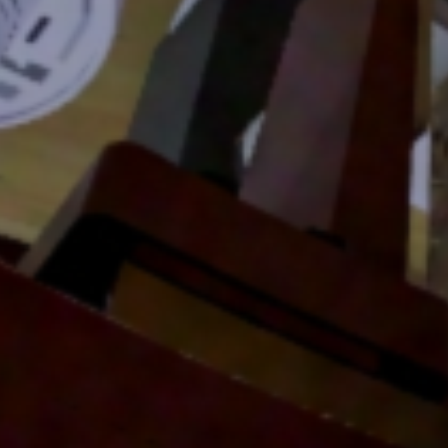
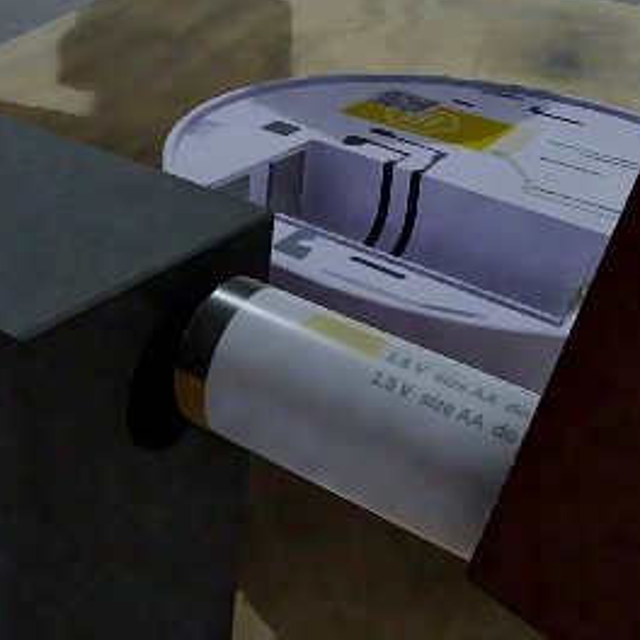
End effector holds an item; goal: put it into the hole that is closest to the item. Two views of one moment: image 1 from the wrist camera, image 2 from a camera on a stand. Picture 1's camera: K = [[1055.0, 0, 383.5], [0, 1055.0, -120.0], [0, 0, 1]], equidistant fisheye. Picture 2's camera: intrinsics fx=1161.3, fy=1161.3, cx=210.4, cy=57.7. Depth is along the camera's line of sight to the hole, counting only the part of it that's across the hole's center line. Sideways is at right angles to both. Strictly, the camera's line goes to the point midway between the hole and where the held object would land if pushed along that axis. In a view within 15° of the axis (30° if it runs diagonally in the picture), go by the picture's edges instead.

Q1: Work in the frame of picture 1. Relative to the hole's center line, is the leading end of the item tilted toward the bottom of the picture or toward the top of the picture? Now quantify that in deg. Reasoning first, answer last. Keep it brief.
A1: Leading end at (272, 168)
30 mm back along its center line: (376, 69)
If it were straight, that would be at (378, 73)
The difference has a component of 4.6 px toward the top of the picture
At about 7.52 px/mm, that's 4.6 / 7.52 = 0.6 mm
Its rear end leans asin(0.6 / 30) = 1° that way, so its leading end points toward the bottom of the picture
So: 1 degree down
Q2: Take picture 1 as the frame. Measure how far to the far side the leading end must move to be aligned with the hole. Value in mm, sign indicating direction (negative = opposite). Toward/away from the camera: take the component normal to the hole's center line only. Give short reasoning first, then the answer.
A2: Picture 1: leading end at (272, 168), hole at (276, 161)
Picture 2: leading end at (215, 345), hole at (178, 375)
Let g be the gap along the axis, d the offset away from picture 1's camera, and s the offset downward in picture 1
s ≈ 0.5 mm
In picture 1 it looks -1.2 mm out along the axis: 0.63 g + 0.77 d = -1.2
In picture 2 it looks 2.1 mm out along the axis: 0.87 g + 0.05 d - 0.49 s = 2.1
Solving: g = 2.9 mm, d = -3.9 mm
So: +3.9
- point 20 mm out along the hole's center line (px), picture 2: (362, 461)
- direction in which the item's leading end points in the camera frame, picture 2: [-0.81, -0.24, 0.53]
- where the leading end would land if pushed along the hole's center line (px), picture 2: (190, 334)
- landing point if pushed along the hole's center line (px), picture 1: (264, 176)
